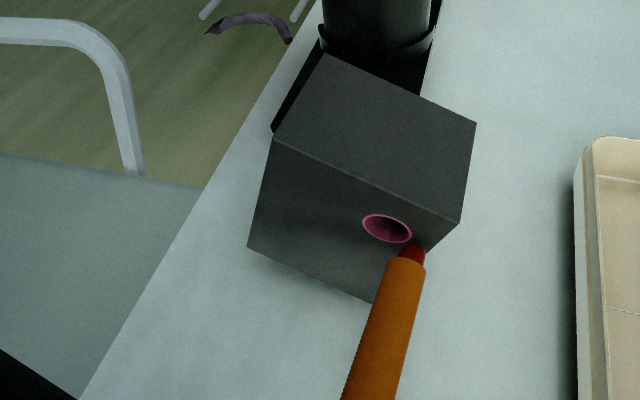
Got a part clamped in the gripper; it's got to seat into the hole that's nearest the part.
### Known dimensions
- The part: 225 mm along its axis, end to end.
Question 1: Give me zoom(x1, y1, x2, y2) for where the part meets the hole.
zoom(290, 150, 540, 400)
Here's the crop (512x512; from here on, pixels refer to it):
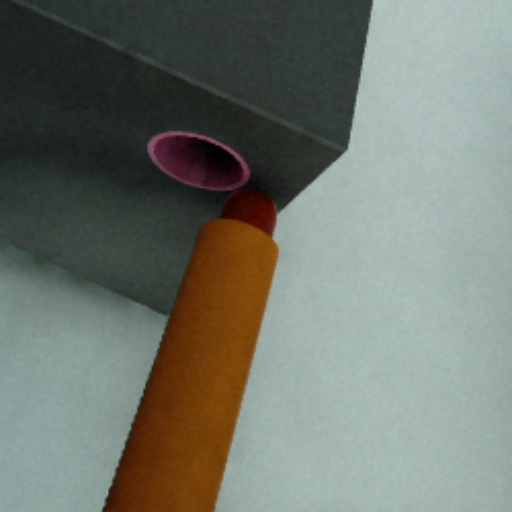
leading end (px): (254, 200)
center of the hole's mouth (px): (197, 162)
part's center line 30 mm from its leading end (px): (192, 396)
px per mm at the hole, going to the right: 7.7
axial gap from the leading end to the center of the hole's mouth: 0.0011 m
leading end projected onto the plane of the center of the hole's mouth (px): (255, 194)
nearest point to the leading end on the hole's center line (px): (196, 168)
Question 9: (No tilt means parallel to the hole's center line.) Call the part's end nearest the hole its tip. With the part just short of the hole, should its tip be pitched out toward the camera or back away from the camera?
Out toward the camera
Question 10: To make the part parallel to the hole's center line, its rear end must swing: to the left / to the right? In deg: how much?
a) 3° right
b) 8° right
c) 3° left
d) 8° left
a
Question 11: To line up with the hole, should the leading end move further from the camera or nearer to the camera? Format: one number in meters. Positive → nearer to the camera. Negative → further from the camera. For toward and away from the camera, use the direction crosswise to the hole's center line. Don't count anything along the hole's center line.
0.0035
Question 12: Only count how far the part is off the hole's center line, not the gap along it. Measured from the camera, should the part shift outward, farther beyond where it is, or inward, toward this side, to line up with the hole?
Inward
